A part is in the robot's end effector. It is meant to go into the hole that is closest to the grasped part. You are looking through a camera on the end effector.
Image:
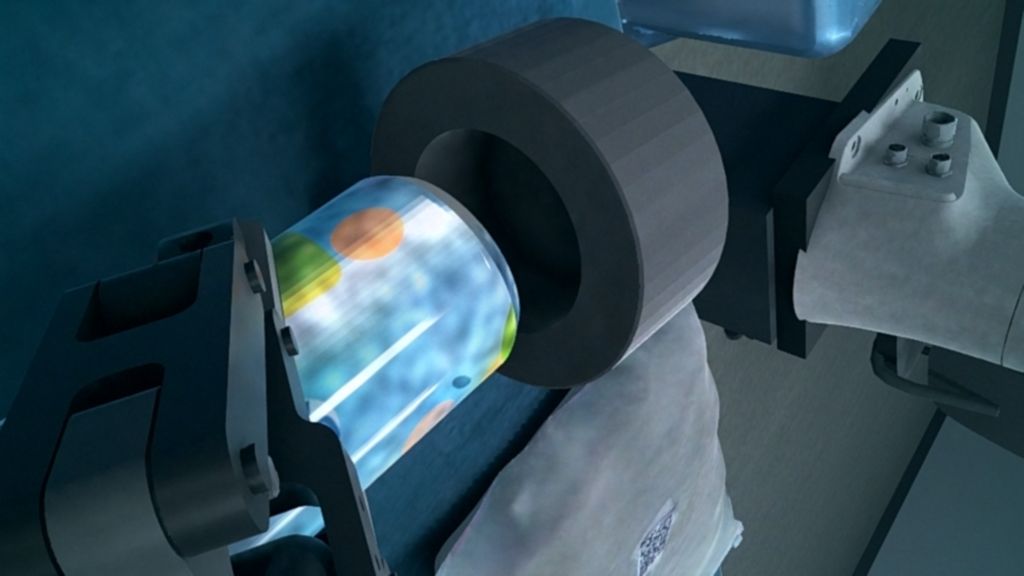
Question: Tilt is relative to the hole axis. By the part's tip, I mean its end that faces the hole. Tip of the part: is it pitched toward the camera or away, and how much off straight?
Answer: Toward, 7°

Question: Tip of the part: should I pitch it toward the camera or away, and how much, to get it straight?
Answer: Away, 7°

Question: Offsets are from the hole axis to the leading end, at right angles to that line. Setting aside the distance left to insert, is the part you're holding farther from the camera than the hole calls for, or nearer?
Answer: Nearer

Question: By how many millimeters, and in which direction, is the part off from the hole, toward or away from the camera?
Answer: 7.9 mm toward the camera
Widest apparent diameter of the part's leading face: 202 px
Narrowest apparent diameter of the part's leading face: 98 px
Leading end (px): [445, 262]
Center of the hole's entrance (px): [491, 235]
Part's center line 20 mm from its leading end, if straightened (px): [385, 298]
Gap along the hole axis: 23.5 mm
